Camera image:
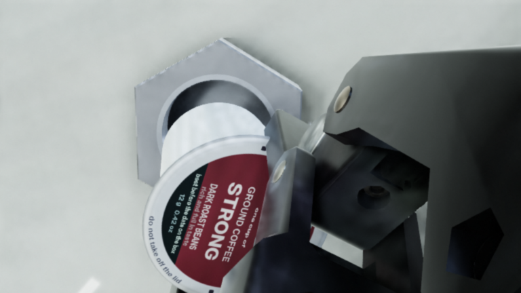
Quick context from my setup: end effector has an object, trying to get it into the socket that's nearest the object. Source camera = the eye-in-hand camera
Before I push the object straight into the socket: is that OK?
Not yet. Tilt the object's back end 12 degrees to the left and 11 degrees toward the top of the picture, pivoting on its leading end. Move the object 3.7 mm toward the top of the picture. Then slide it straight in.
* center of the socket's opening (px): (218, 136)
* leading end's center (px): (216, 151)
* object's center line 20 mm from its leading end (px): (226, 179)
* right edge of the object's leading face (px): (268, 146)
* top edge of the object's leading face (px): (216, 100)
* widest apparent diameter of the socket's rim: 113 px
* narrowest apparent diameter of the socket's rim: 109 px

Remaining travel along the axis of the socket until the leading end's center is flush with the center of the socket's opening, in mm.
Can't tell exactly when looking along the axis: roughly 0 to 18 mm. A look from the side would settle it.
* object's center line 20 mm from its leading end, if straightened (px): (211, 168)
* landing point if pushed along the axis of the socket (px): (217, 146)
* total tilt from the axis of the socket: 16 degrees
